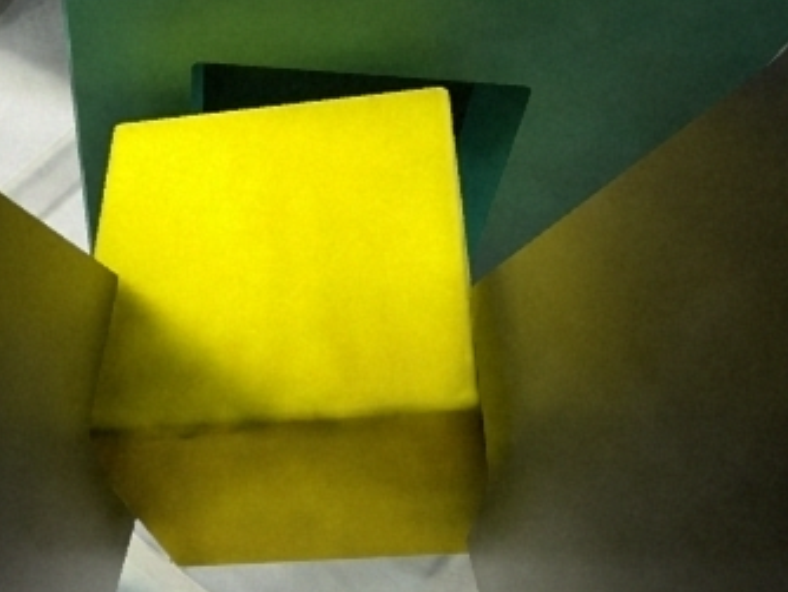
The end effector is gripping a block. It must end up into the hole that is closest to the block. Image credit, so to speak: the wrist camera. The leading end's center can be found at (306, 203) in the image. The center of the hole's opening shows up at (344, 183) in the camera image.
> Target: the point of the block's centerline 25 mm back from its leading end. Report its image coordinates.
(303, 450)
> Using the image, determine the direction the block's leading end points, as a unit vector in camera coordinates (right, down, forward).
[0.01, -0.78, 0.63]
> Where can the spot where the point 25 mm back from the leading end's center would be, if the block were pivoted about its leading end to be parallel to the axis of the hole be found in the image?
(302, 445)
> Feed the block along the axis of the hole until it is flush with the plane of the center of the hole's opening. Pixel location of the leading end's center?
(307, 182)
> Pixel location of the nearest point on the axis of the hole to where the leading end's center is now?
(344, 204)
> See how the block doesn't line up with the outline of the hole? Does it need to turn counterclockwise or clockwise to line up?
clockwise
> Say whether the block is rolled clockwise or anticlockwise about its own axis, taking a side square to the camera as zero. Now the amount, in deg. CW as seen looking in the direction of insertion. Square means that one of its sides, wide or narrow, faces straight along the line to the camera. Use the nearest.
anticlockwise, 11°
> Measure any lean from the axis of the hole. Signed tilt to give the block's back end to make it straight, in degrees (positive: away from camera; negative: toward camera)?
-2°
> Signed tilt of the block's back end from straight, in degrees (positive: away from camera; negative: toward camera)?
+2°
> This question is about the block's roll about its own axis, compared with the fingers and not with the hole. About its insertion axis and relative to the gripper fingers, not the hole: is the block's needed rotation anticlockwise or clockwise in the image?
clockwise
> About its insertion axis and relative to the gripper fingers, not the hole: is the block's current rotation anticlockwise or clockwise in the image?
anticlockwise
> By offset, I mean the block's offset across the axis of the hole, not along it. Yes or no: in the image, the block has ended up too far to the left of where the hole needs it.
Yes
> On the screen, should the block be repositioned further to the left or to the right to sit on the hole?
It should be repositioned further to the right.
